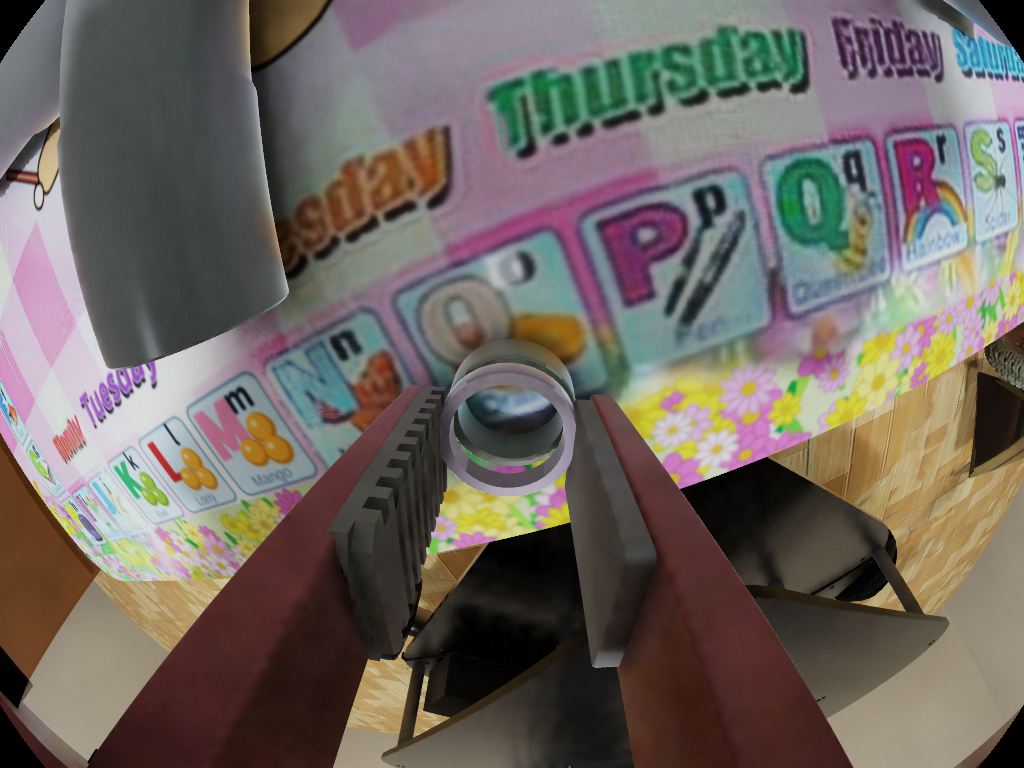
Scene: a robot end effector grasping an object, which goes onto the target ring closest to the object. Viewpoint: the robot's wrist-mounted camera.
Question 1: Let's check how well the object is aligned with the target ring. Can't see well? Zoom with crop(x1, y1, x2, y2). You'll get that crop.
crop(380, 250, 640, 510)
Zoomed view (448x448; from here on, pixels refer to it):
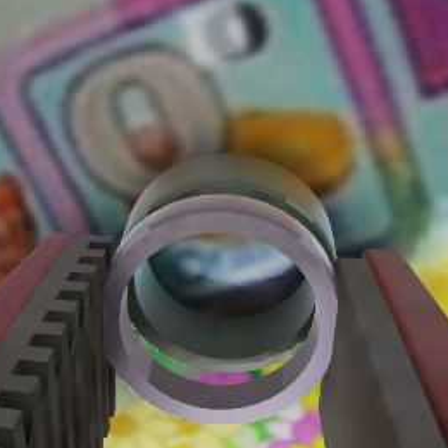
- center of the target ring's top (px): (225, 286)
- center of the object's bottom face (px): (220, 304)
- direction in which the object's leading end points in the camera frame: [0.03, -0.35, 0.94]
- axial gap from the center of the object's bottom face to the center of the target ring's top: 4 mm
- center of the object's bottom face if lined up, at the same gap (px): (224, 307)
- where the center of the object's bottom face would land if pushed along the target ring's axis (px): (222, 283)

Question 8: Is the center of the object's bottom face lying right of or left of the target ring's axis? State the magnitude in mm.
0 mm

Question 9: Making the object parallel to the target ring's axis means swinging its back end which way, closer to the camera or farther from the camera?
farther

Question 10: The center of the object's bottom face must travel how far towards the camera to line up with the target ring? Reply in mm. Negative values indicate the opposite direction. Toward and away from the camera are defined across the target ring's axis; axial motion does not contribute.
0
